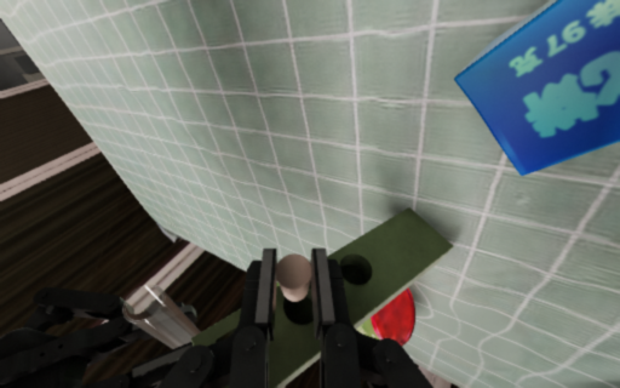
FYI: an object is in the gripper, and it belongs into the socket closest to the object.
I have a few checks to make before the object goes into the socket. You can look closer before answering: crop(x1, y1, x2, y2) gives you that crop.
crop(220, 230, 350, 360)
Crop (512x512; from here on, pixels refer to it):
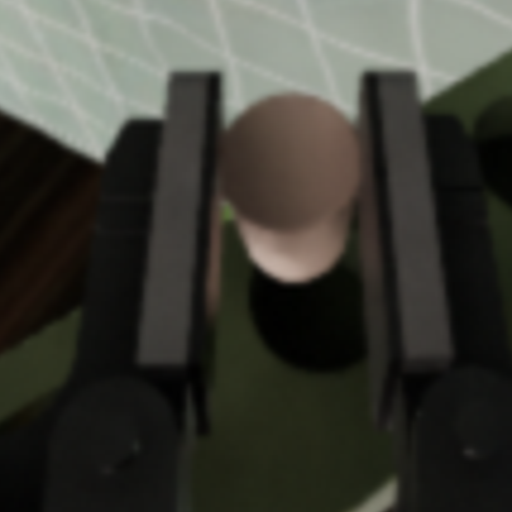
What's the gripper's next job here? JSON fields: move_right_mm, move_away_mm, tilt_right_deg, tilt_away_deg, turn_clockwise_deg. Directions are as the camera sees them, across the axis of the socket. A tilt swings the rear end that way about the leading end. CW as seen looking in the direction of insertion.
{"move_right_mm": 5.1, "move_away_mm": -7.1, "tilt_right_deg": 4, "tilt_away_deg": 3, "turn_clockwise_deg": 0}
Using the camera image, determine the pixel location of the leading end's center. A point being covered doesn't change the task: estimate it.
(296, 228)
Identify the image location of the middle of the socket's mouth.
(322, 293)
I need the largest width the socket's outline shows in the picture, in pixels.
151
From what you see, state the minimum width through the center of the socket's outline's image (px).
146
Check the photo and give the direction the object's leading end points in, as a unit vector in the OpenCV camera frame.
[-0.01, 0.63, 0.77]
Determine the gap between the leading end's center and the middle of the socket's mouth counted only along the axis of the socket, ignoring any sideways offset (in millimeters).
6
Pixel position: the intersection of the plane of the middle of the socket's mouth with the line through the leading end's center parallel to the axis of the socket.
(295, 243)
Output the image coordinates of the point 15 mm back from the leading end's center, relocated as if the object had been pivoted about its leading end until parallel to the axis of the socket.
(300, 186)
